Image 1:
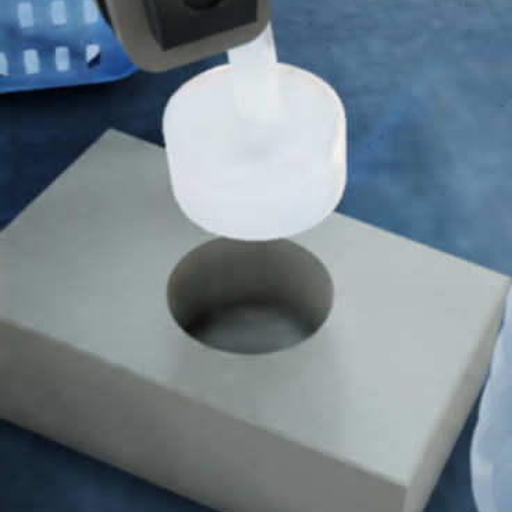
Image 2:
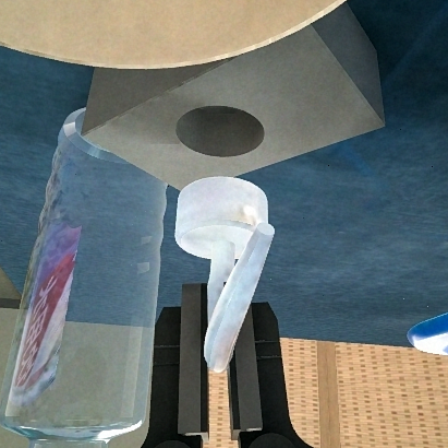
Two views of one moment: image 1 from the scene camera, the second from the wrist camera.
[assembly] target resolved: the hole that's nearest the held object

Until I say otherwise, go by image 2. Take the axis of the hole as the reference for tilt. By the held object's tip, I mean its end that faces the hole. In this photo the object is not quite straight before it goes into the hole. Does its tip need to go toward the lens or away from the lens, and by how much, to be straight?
Toward the lens, 4°

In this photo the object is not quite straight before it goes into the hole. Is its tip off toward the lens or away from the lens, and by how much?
Away from the lens, 4°

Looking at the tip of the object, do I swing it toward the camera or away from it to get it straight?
Toward

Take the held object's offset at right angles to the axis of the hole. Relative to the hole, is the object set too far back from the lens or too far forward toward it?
Too far back from the lens, 2.6 mm.

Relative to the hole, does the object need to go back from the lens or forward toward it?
Forward toward the lens, 2.6 mm.

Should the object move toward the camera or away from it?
toward

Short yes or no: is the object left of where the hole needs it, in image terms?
No

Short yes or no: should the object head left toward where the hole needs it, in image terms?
Yes

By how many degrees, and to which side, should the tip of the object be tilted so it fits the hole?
2° to the right

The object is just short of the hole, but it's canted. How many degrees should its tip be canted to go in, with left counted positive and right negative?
-2°
